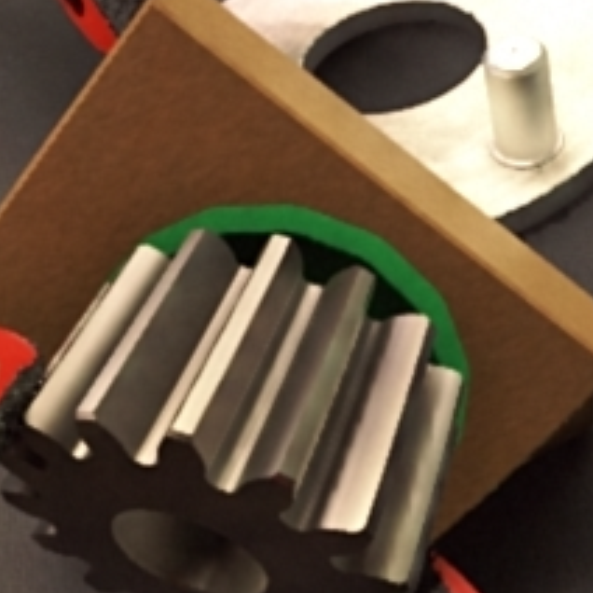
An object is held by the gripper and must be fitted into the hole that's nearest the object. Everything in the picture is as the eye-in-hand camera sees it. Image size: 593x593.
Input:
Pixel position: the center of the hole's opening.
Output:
x=269, y=389
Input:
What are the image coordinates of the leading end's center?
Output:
x=275, y=372
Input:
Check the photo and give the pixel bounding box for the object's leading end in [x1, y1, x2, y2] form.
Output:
[105, 225, 462, 482]
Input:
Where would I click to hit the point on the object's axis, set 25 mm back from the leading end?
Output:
x=188, y=556
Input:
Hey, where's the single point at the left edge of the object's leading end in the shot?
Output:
x=103, y=297
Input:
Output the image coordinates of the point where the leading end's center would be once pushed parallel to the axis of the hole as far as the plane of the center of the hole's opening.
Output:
x=294, y=324
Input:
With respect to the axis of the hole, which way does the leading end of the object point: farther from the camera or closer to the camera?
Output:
Closer
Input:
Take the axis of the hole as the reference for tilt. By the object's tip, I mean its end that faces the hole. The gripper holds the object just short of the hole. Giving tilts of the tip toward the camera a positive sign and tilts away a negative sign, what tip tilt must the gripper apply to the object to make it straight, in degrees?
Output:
-24.2°
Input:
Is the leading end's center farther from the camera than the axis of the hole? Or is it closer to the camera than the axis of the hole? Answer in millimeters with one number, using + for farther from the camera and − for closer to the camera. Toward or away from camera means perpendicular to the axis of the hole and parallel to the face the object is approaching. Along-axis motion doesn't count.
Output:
-10
